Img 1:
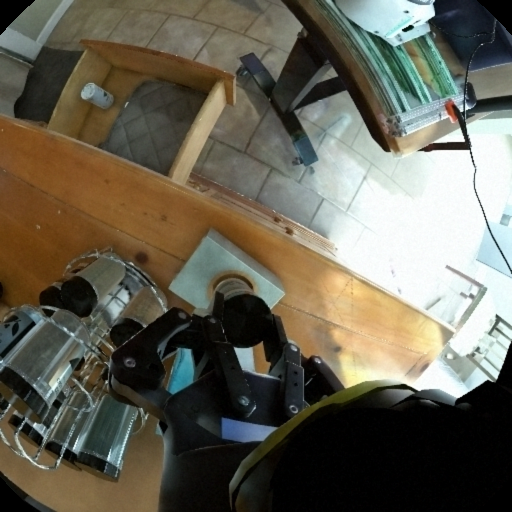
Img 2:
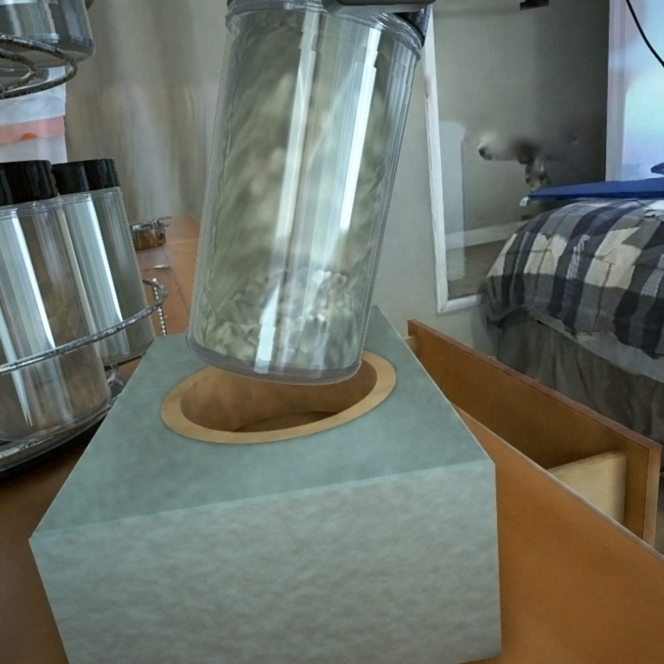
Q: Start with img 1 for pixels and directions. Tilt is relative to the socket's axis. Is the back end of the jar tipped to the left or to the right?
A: right
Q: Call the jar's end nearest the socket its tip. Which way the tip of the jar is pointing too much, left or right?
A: It points too much to the left.
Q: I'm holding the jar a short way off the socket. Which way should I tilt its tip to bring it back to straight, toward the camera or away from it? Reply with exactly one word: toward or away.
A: toward
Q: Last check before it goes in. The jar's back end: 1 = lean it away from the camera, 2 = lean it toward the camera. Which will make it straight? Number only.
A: 1
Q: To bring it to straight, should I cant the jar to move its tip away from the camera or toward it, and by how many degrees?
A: Tip toward the camera, 17°
